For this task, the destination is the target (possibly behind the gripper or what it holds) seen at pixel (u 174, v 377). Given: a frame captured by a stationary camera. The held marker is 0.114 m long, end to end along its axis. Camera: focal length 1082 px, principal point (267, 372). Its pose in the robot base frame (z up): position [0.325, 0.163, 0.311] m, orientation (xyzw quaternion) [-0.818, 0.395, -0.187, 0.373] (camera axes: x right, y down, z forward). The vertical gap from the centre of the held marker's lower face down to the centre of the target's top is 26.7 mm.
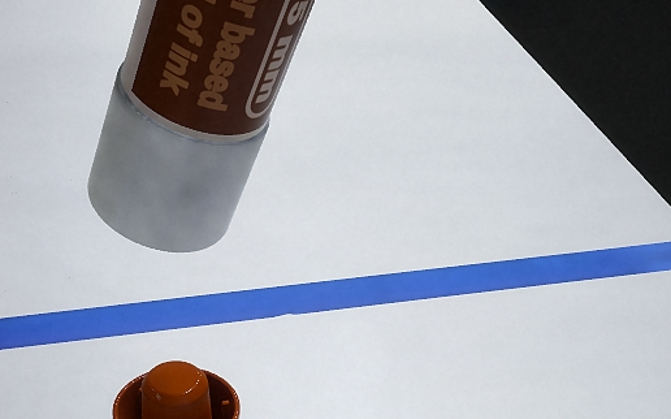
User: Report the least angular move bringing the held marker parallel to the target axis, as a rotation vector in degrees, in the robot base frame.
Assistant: [-18, -7, 0]

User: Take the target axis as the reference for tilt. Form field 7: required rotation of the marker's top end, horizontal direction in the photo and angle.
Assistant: Left, 17°

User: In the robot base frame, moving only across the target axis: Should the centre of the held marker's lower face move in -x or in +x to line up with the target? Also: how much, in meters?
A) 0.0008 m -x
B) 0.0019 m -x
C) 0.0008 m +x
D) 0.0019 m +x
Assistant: A

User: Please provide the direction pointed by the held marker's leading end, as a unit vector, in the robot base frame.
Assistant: [-0.12, 0.30, -0.95]

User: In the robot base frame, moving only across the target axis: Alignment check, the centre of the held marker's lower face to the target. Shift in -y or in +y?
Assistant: -y

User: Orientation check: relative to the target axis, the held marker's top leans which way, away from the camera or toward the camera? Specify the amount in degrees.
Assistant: 7 degrees toward

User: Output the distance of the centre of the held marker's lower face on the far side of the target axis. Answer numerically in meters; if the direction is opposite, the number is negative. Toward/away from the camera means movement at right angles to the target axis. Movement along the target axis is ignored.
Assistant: 0.0017

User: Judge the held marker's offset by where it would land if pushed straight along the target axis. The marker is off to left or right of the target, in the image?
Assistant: Left

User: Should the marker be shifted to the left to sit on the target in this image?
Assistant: No

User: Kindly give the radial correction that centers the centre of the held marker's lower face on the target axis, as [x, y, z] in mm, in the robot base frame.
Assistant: [-0.8, -1.7, 0.0]

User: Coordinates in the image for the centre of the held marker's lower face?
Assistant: (159, 203)

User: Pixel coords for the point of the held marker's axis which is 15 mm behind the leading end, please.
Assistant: (192, 102)

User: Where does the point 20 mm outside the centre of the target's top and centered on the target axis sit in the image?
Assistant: (167, 256)

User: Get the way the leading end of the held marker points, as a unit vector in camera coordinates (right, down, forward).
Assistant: [-0.32, 0.66, 0.68]

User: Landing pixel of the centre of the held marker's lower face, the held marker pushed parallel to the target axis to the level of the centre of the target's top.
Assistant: (169, 369)

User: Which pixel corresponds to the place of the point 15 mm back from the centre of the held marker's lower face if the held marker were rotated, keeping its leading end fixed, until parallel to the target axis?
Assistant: (152, 90)

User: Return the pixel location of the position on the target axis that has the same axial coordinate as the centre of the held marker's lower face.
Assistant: (164, 211)
